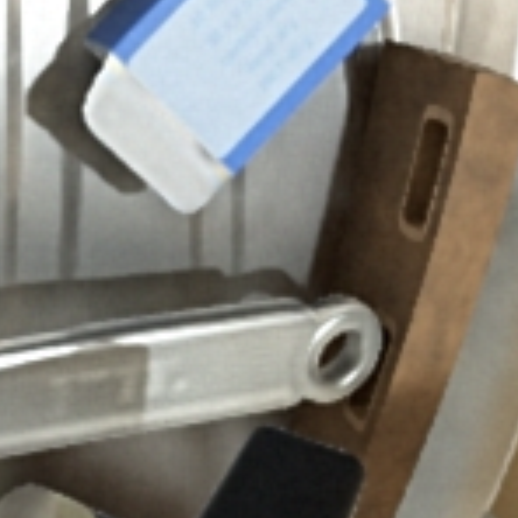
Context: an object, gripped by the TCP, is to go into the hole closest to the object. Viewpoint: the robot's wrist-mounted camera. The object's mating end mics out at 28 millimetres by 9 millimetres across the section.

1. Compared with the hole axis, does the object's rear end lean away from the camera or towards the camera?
Towards

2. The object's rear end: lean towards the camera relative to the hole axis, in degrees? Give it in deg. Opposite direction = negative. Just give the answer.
2

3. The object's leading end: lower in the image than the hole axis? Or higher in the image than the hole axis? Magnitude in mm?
7.6 mm higher

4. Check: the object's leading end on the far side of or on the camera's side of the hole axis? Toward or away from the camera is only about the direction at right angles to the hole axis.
Camera's side

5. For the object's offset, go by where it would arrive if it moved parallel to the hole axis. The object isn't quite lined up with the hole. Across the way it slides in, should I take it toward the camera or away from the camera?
away

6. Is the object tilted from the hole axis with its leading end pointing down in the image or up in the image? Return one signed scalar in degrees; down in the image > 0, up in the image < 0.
-7

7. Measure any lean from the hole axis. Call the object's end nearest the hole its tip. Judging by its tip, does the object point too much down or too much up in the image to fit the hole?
up

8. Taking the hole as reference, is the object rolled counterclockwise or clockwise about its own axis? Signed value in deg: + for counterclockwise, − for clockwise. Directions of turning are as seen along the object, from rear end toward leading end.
-1

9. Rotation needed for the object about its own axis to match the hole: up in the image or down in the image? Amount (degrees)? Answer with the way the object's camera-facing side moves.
1 degree up
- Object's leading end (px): (373, 342)
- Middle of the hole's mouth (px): (368, 370)
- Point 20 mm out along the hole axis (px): (310, 371)
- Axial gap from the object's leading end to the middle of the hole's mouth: 1.9 mm
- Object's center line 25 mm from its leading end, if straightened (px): (298, 342)
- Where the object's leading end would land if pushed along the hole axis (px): (378, 342)
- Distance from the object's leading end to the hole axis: 8.9 mm
